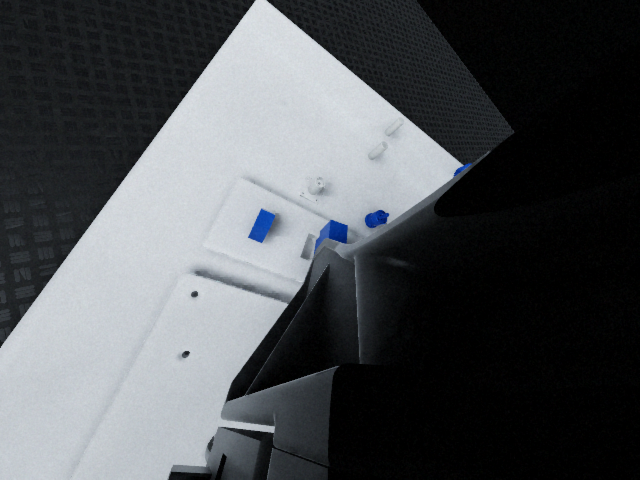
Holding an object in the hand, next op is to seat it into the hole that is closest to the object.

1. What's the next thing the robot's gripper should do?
Tilt the object's tail end 13° down in the image and 4° closer to the camera, pivoting on its leading end. Shift the object 5.0 mm up in the image and 3.4 mm closer to the camera. Then guide it straight in.
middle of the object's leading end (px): x=319, y=252
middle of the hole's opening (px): x=311, y=247
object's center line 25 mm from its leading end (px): x=336, y=238
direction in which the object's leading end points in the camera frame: [-0.39, 0.37, 0.84]
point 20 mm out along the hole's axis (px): x=322, y=243
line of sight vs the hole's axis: 22°
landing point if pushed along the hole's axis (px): x=317, y=253
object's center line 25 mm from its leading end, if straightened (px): x=337, y=248
